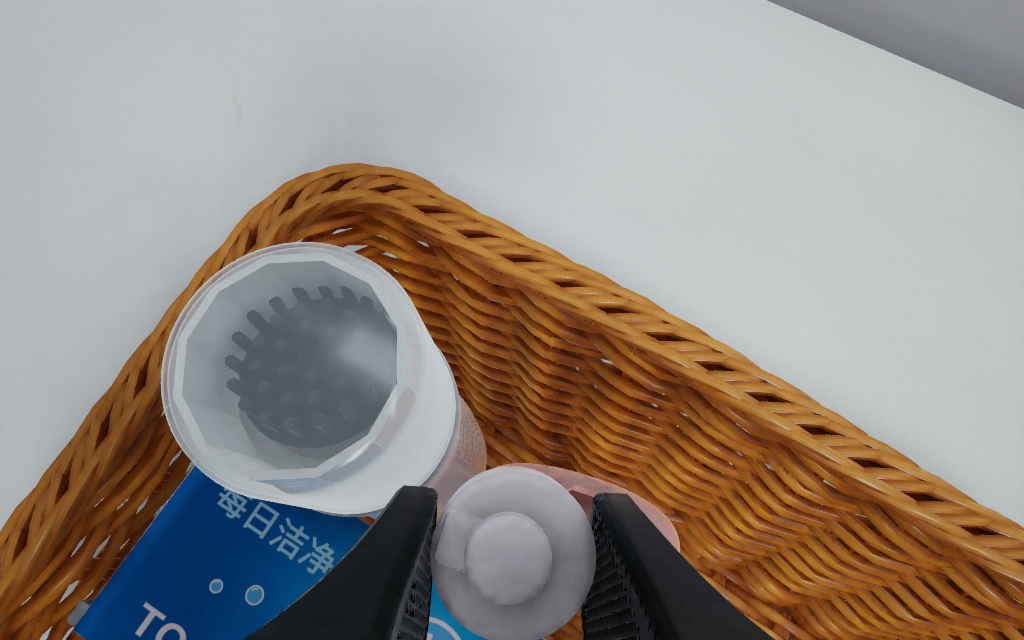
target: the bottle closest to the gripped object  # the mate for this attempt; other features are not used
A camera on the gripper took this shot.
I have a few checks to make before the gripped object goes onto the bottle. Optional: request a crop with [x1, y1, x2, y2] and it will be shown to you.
[300, 290, 650, 640]
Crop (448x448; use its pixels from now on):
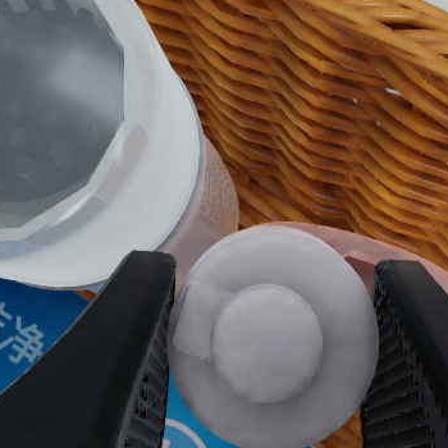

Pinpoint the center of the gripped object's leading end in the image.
[270, 321]

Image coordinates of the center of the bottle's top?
[359, 309]

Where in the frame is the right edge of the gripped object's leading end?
[365, 320]

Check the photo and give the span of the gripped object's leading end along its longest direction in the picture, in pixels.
197

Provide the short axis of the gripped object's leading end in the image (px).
189

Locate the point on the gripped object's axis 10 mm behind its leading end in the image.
[272, 335]

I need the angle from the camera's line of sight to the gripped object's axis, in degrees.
9

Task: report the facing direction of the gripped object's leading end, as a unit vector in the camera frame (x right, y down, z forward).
[-0.03, 0.14, 0.99]

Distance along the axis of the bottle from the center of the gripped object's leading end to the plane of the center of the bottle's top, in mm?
Unclear when looking along the axis: roughly 3 to 18 mm. A side view would settle it.

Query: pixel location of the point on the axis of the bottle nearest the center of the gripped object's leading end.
[367, 309]

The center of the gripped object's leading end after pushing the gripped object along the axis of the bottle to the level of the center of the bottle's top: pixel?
[272, 321]

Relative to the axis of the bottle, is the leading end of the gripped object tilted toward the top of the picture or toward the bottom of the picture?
Up

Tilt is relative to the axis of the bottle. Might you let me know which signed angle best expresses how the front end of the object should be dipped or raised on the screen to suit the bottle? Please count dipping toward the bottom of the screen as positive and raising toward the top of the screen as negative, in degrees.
+9°

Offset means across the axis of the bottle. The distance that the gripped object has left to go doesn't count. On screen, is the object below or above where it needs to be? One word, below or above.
below

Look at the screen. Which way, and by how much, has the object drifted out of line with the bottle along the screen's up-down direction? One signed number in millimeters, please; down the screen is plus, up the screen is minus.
+2 mm

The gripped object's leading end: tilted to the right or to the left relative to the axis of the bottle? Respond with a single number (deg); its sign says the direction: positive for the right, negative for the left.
-3

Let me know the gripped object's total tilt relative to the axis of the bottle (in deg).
9
